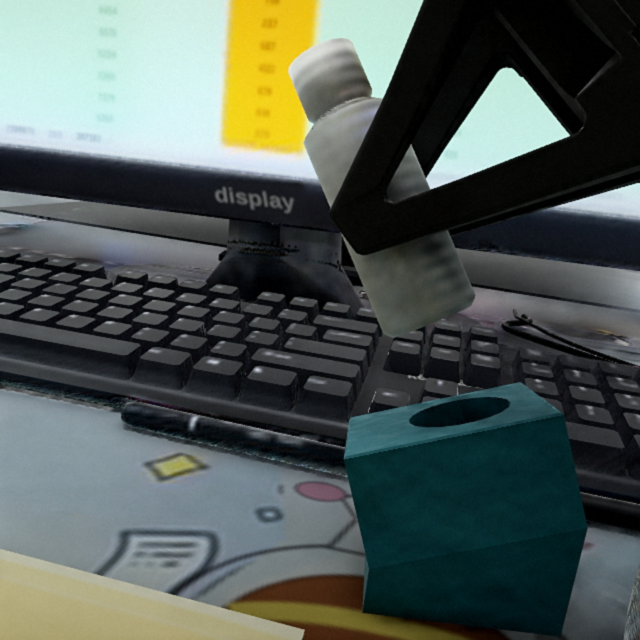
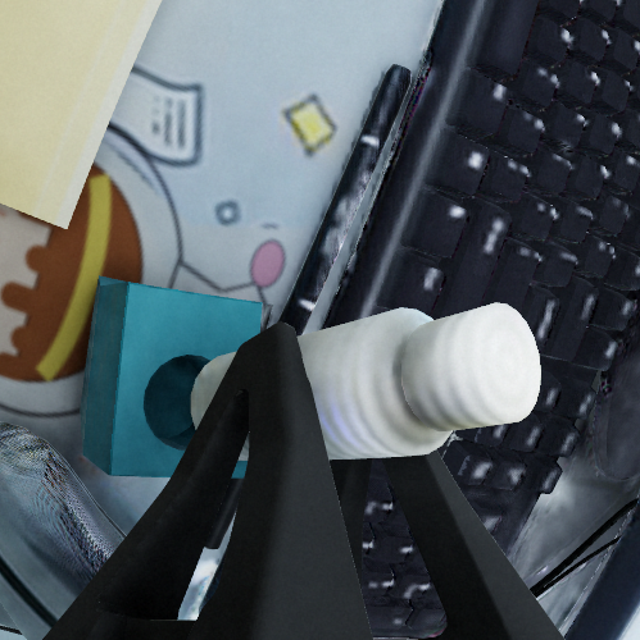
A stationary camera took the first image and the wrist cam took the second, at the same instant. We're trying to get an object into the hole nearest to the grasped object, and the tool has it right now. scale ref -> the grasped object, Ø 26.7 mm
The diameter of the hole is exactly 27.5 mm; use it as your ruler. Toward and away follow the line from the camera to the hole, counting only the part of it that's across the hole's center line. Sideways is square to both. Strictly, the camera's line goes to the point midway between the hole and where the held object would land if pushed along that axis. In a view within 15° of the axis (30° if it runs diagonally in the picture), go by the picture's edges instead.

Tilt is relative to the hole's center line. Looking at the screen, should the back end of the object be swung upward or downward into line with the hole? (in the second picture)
downward

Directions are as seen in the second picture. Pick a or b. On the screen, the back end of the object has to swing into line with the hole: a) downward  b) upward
a

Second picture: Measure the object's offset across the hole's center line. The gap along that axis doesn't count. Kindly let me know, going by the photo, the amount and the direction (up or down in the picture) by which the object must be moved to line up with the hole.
Down, 2 mm

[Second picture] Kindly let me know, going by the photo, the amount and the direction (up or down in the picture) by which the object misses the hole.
Up, 2 mm

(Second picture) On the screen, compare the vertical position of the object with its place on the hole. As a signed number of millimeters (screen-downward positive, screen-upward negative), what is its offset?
-2 mm

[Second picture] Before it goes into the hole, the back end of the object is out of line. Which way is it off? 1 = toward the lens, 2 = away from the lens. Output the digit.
2

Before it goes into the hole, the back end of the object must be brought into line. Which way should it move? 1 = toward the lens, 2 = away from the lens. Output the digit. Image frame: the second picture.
1
